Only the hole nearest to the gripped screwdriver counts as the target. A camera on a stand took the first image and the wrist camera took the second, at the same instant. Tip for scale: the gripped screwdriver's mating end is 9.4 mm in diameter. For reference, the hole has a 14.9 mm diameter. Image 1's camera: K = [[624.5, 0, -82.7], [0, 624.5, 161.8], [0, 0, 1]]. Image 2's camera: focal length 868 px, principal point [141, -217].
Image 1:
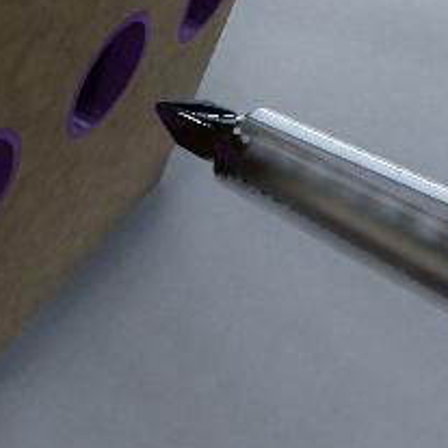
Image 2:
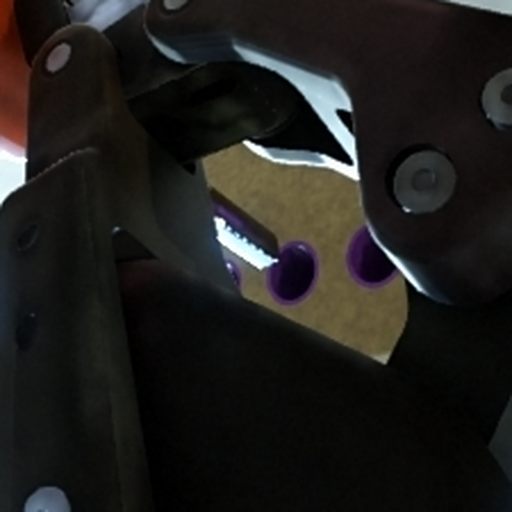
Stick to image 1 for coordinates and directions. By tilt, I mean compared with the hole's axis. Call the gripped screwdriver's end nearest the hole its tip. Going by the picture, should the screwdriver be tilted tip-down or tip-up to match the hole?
tip-up
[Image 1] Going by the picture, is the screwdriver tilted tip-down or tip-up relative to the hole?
tip-down
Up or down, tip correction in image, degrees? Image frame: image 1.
Up 2°
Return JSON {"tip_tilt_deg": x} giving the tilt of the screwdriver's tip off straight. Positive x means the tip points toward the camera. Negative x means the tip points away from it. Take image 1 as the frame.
{"tip_tilt_deg": -17}
